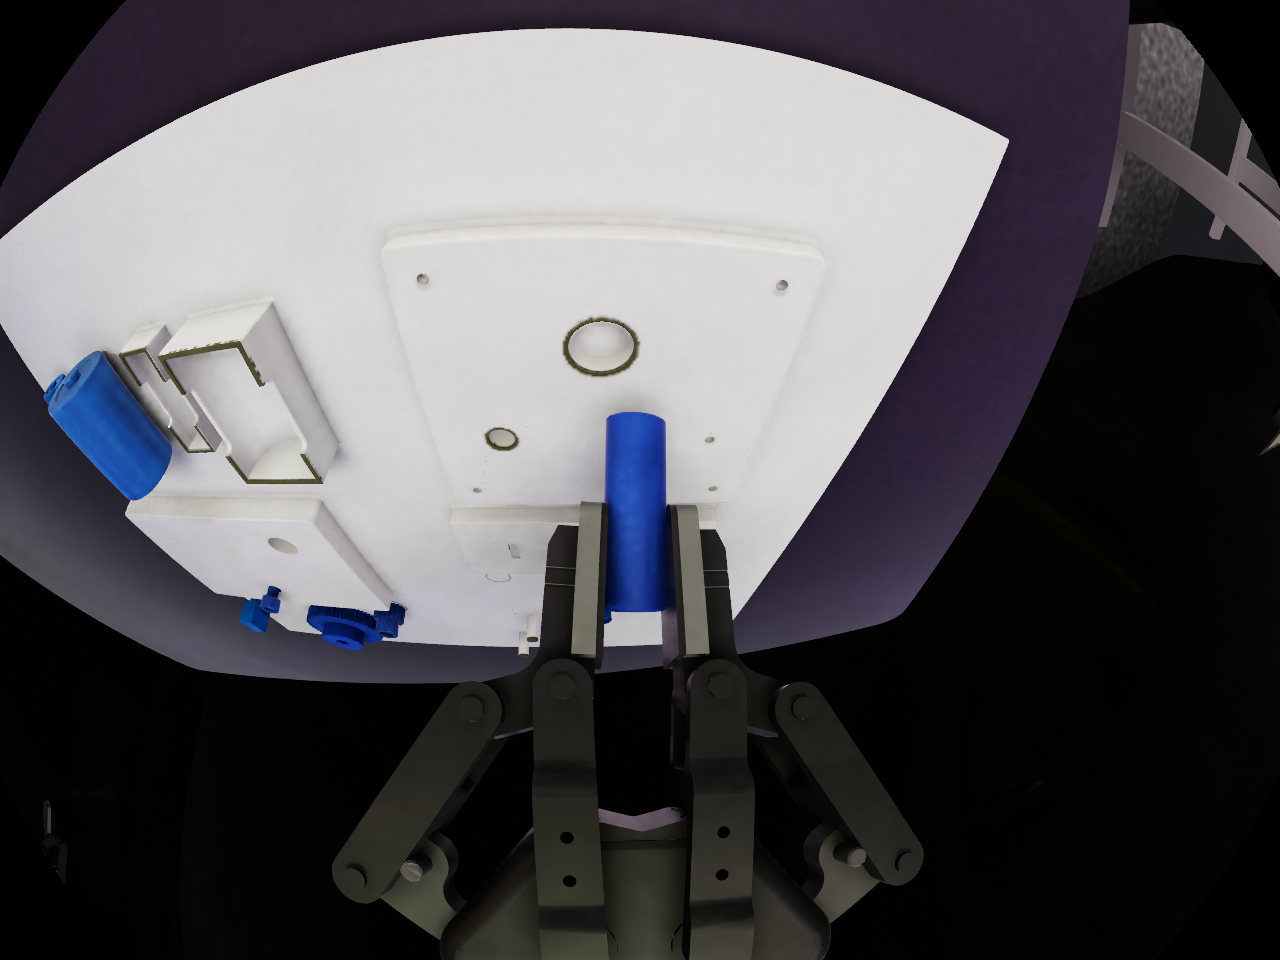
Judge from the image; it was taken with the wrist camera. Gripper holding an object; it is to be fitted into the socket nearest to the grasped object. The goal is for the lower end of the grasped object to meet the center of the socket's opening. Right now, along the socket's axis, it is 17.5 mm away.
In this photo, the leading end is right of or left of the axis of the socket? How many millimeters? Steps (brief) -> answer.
Leading end at [635, 419], socket at [601, 348]
Gap along the axis ≈ 17.5 mm
Pushed straight in, it lands at [632, 375]
Its miss has a component of 29.5 px right
Scale that way ≈ 3.59 px/mm
Offset = 29.5 / 3.59 = 8.2 mm
=> right, 8.2 mm
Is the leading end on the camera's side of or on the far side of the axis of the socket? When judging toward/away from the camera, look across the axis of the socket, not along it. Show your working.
Leading end at [635, 419], socket at [601, 348]
Gap along the axis ≈ 17.5 mm
Pushed straight in, it lands at [632, 375]
Its miss has a component of 28.2 px away from the camera
Scale that way ≈ 2.72 px/mm
Offset = 28.2 / 2.72 = 10.4 mm
=> far side
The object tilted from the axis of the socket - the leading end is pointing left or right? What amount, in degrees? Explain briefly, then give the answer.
Leading end at [635, 419]
30 mm back along its center line: [634, 534]
If it were straight, that would be at [644, 517]
The difference has a component of 9.5 px left
At about 4.21 px/mm, that's 9.5 / 4.21 = 2.3 mm
Its back end leans asin(2.3 / 30) = 4° that way, so its leading end points right
=> right, 4 deg
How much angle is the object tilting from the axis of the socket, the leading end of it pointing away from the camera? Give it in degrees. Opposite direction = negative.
-26
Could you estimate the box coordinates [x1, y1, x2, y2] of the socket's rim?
[568, 322, 634, 373]
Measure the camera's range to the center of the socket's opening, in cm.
13.3 cm
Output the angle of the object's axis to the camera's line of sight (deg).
73 deg
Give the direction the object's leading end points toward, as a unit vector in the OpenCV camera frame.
[0.01, -0.98, 0.18]
